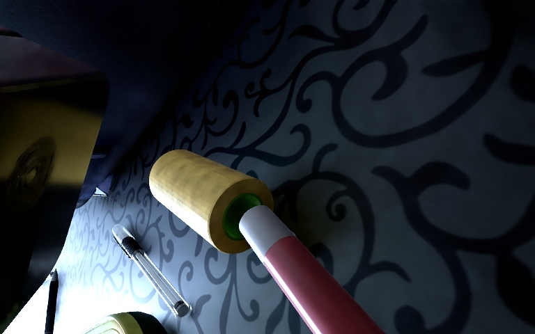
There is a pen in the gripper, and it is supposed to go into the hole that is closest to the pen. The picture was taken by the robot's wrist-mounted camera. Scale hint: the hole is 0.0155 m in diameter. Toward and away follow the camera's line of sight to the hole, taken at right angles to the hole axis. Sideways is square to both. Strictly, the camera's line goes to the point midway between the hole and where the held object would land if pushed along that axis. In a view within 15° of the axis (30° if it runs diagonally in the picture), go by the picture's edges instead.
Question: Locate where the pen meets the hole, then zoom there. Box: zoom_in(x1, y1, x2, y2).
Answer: zoom_in(160, 94, 400, 334)
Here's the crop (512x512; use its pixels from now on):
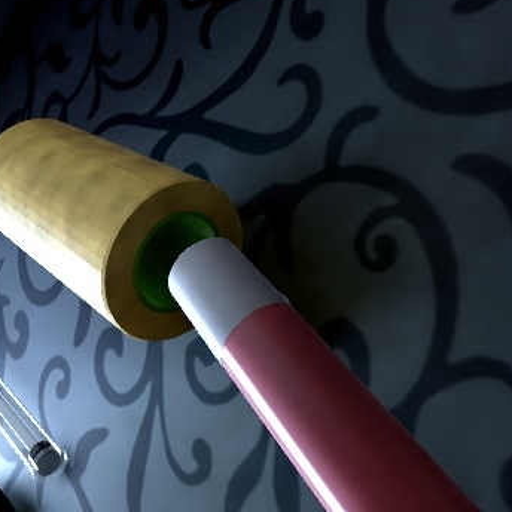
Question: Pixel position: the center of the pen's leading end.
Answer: (200, 266)
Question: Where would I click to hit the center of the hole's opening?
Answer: (179, 262)
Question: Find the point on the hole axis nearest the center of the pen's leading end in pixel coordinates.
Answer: (219, 286)
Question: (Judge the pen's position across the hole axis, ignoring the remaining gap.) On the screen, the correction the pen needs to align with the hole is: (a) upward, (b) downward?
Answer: (b) downward
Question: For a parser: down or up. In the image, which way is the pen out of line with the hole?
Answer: up
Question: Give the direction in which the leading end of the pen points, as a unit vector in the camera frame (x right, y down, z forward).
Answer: [-0.51, -0.45, 0.73]
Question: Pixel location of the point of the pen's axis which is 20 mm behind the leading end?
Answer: (278, 362)
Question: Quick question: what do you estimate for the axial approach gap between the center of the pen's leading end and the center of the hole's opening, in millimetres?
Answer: 10
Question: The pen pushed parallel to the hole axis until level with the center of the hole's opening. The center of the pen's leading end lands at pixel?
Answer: (160, 242)
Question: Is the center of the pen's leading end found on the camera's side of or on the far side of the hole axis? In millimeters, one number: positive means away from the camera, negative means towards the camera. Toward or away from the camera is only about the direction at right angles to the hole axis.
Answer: -6
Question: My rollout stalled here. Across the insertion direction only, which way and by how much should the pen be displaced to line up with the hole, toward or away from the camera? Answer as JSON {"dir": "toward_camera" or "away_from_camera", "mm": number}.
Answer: {"dir": "away_from_camera", "mm": 6}
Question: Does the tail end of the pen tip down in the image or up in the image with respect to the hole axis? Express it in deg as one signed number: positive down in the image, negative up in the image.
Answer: 15
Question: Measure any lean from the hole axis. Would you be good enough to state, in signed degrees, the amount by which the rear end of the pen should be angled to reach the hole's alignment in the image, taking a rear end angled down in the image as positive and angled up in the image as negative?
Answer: -15°
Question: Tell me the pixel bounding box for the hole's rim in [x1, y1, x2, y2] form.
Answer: [138, 216, 216, 307]
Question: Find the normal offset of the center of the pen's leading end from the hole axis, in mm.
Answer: 6
